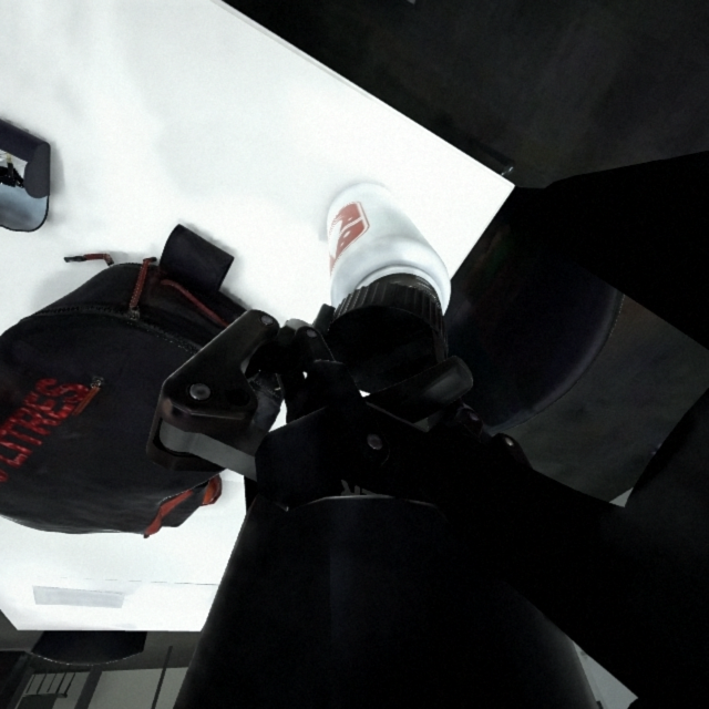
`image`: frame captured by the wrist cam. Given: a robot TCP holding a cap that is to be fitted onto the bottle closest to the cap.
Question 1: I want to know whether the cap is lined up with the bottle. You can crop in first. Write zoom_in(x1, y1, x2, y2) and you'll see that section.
zoom_in(240, 210, 490, 460)
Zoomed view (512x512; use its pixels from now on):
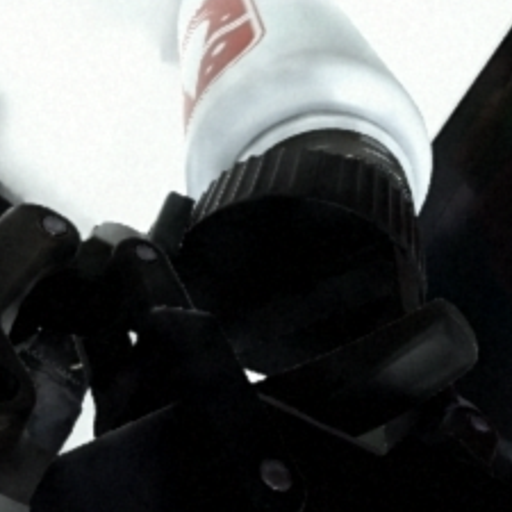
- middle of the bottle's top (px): (328, 235)
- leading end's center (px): (303, 249)
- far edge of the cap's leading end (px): (329, 329)
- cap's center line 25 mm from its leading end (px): (292, 307)
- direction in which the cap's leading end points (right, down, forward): [0.19, -0.68, 0.71]
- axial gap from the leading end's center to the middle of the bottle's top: 16 mm
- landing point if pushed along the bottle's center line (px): (295, 220)

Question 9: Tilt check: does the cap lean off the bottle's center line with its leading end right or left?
right

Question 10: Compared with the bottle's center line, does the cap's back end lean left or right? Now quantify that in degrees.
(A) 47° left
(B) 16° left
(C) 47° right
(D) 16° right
B

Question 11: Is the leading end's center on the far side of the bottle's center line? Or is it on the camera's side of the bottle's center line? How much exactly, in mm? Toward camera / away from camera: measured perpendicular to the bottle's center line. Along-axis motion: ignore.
9 mm to the camera's side
